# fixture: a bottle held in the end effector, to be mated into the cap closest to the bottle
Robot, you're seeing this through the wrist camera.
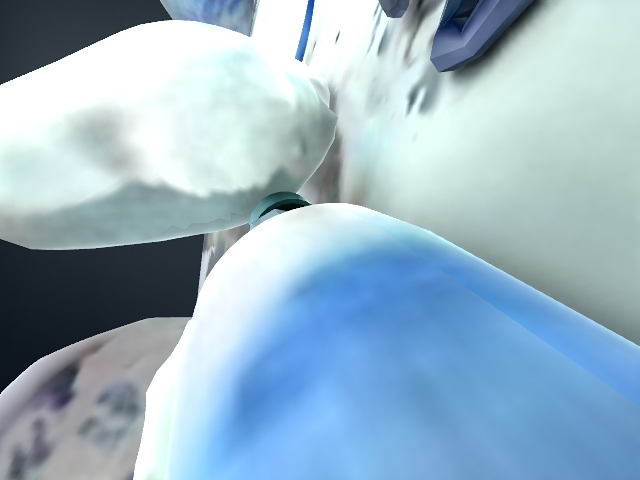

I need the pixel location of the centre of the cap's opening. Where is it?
(290, 235)
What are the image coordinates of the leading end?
(278, 239)
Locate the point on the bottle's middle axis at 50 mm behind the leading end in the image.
(317, 310)
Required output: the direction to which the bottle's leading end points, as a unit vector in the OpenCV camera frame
[-0.35, -0.40, 0.85]
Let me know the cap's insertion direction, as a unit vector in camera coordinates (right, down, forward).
[-0.36, -0.39, 0.85]
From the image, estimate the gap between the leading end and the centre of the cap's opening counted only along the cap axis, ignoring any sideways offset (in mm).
3.0 mm
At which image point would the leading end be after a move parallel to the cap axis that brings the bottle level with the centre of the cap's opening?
(277, 237)
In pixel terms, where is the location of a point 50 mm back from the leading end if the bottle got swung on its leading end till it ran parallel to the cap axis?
(320, 308)
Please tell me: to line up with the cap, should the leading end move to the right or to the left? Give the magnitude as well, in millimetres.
right, 6.1 mm
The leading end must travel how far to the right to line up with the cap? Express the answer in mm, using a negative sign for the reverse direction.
6.1
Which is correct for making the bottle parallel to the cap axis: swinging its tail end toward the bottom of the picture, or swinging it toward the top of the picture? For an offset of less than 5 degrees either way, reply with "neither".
neither
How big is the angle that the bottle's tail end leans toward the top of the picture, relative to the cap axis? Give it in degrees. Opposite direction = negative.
-1
